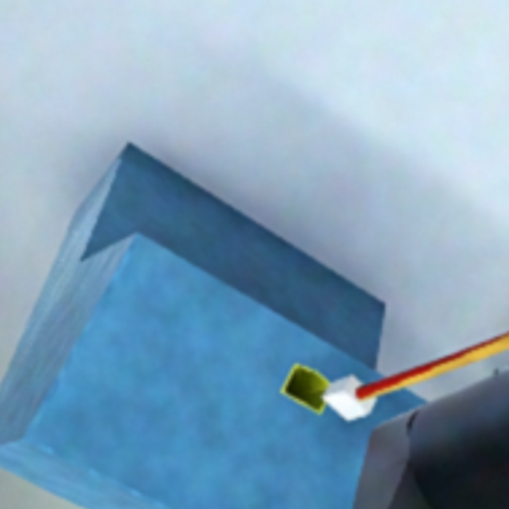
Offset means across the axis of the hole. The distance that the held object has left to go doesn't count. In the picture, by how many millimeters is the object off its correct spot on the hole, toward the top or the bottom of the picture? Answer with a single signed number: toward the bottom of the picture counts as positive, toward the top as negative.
+3.1 mm
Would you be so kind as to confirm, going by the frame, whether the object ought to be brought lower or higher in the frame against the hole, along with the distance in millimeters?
Higher, 3.1 mm
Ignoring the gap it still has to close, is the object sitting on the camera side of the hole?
No
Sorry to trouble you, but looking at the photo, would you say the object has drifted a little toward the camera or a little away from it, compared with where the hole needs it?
away
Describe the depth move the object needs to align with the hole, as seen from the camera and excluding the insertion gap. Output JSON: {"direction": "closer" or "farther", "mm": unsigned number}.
{"direction": "closer", "mm": 1.7}
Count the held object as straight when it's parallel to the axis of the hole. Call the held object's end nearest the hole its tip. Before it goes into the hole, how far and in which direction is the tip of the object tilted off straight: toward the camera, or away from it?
11.6° toward the camera
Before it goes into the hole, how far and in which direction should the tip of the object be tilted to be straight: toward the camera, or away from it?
11.6° away from the camera
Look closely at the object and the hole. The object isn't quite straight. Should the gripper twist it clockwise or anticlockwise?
anticlockwise
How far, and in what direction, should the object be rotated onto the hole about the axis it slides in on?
10.3 degrees counterclockwise
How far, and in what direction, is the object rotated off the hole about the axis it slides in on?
10.3 degrees clockwise
